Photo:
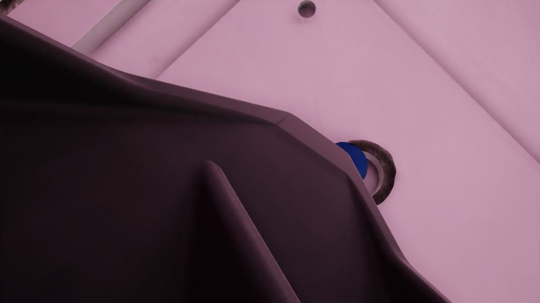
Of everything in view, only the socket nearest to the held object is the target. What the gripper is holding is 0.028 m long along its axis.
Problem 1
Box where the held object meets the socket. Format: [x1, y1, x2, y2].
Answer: [270, 90, 400, 220]
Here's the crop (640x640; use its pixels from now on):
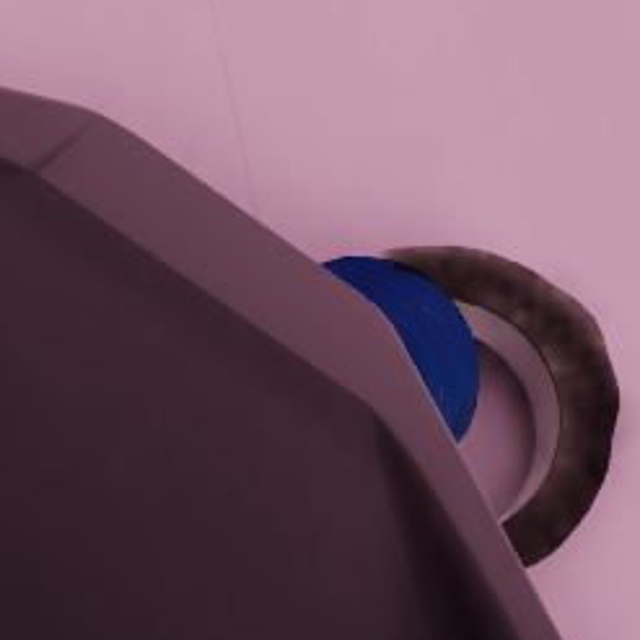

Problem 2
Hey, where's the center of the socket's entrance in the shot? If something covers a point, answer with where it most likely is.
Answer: (439, 417)

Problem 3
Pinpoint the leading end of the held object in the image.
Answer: (370, 369)

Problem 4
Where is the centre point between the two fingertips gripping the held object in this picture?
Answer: (29, 411)

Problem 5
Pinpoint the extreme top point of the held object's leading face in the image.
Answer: (359, 253)

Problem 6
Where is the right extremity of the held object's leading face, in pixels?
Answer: (482, 375)

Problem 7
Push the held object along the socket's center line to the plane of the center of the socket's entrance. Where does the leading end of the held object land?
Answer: (365, 378)

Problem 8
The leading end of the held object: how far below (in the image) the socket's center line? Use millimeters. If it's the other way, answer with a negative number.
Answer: -1.5

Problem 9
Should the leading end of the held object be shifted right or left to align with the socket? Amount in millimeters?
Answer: Right, 2.7 mm

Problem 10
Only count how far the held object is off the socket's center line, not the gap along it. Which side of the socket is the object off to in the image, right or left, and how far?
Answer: Left, 2.7 mm

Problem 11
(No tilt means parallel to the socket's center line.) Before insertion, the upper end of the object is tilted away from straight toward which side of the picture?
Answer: Left

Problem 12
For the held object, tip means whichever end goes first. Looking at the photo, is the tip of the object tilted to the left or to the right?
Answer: To the right.

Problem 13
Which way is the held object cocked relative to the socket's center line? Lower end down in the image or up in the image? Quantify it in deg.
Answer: Unclear from this view: probably between 17 degrees up and 11 degrees down. A closer look or another angle would help.

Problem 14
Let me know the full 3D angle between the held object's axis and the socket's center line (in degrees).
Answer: 27 degrees
